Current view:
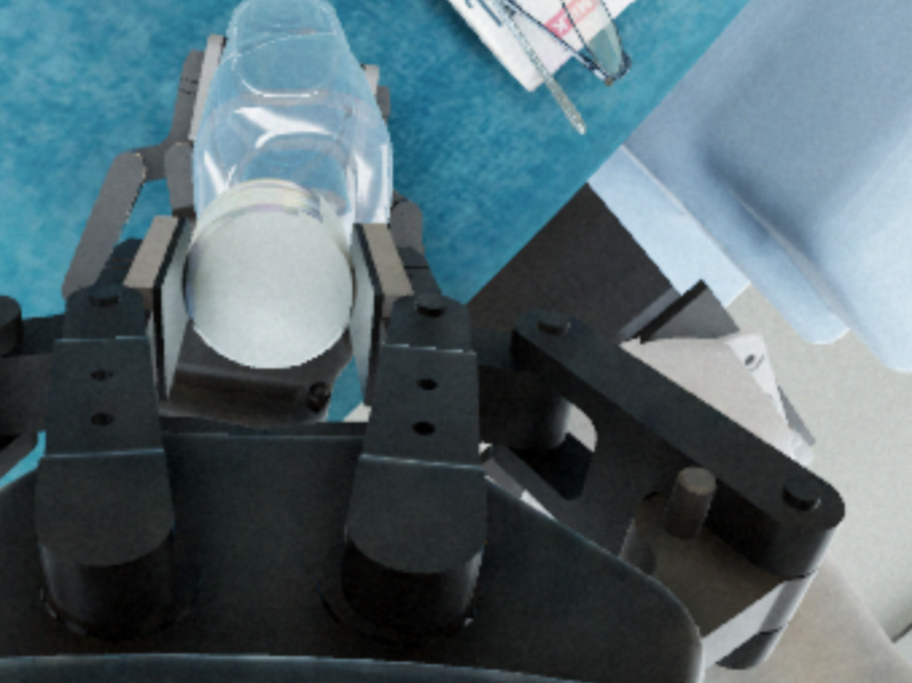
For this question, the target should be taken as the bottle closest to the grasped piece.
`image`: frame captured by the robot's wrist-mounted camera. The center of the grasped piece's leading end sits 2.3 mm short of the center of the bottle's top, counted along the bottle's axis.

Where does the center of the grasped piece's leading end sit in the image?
[270, 256]
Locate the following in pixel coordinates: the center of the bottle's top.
[296, 243]
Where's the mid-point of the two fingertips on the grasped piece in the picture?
[269, 275]
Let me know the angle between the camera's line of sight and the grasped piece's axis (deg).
23°
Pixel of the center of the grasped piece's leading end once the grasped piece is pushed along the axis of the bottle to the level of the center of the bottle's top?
[270, 250]
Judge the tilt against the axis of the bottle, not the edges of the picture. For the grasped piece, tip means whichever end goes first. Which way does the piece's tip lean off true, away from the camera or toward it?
Away
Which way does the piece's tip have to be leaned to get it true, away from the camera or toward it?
Toward
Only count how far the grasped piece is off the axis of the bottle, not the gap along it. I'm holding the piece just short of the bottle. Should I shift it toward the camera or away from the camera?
I should shift it toward the camera.
